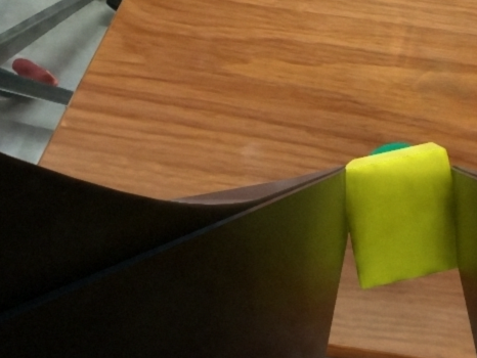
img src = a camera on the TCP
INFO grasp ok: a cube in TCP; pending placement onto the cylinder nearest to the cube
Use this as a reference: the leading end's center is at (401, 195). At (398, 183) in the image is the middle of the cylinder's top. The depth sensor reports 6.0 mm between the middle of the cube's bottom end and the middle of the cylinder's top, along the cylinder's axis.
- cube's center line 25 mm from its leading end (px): (402, 215)
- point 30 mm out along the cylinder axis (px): (404, 169)
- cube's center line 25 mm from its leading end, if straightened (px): (407, 186)
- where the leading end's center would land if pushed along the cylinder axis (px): (400, 196)
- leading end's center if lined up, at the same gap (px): (399, 181)

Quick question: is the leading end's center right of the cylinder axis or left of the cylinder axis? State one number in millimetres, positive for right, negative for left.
0.6

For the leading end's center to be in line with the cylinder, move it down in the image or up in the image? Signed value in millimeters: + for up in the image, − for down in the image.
4.6

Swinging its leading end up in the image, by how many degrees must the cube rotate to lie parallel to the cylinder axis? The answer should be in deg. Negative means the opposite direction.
-17

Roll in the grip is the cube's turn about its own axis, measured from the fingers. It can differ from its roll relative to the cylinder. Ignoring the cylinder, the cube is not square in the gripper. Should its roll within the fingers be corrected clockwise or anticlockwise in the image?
Clockwise

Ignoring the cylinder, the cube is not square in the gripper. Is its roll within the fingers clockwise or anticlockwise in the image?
Anticlockwise
